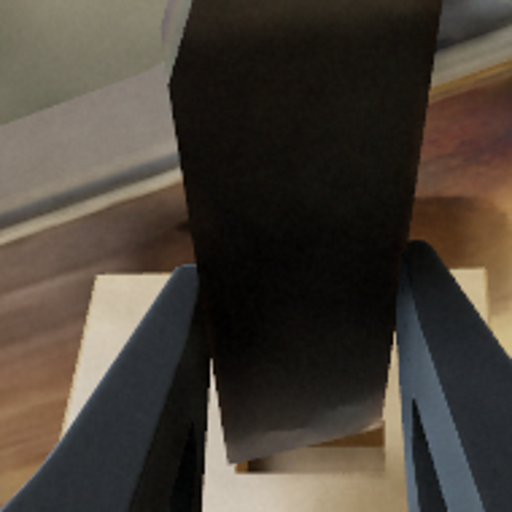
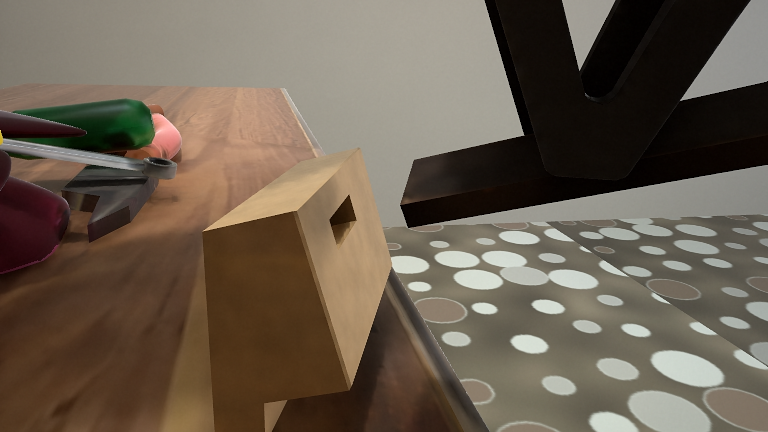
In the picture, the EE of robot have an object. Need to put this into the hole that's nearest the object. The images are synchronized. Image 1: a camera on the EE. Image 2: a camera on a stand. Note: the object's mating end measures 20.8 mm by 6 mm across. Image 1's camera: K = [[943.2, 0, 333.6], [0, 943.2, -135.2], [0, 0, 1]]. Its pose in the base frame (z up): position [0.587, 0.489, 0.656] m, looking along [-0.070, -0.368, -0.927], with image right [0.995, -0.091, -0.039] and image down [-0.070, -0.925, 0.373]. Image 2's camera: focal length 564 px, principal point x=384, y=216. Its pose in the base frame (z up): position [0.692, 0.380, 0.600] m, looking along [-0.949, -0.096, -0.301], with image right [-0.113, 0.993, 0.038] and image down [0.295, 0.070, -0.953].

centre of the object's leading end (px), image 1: x=301, y=423
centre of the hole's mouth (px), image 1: x=310, y=446
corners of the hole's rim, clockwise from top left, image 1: x=239, y=420, x=384, y=419, x=385, y=473, x=234, y=473
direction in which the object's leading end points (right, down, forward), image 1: [-0.02, 0.78, 0.63]
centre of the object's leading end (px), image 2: x=409, y=192
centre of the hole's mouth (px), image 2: x=344, y=220
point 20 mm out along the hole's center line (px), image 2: x=426, y=202
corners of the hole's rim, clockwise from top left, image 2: x=349, y=194, x=356, y=220, x=338, y=250, x=329, y=219
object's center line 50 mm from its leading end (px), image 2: x=645, y=145
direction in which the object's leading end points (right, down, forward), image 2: [-0.94, 0.18, 0.30]
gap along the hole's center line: 16.9 mm
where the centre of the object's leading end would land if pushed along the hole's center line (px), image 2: x=340, y=207
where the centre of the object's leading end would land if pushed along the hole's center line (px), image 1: x=312, y=470
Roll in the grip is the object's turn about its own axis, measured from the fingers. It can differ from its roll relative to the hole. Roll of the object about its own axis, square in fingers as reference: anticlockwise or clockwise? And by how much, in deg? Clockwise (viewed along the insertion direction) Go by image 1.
anticlockwise, 12.0°
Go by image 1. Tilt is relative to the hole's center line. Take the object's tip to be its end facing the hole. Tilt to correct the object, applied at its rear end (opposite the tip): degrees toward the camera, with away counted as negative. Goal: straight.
-1.6°
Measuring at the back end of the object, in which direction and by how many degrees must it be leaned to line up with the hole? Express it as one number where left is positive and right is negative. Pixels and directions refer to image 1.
+5.4°
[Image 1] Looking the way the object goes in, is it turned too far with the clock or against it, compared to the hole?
Against it
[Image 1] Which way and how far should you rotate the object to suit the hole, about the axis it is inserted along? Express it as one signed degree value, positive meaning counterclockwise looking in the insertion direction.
-14.8°
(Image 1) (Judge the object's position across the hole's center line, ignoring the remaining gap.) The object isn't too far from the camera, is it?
No, it isn't.
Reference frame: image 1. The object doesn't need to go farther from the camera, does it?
Yes, it does.
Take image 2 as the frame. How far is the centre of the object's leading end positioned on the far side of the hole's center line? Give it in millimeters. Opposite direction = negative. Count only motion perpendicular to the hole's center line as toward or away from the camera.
-1.1
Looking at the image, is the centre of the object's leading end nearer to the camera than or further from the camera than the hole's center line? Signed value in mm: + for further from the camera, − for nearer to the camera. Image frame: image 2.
-1.1
